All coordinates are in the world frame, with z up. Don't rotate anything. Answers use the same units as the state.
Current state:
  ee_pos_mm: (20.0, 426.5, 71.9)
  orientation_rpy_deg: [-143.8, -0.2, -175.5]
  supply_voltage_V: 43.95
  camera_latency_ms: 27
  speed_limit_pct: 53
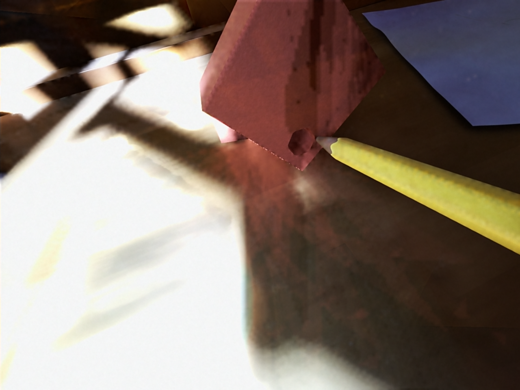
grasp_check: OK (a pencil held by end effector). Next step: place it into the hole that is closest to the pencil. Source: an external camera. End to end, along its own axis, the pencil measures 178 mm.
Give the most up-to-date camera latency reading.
27 ms
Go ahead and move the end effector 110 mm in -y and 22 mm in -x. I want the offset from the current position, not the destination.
(-22.0, -110.0, 0.0)
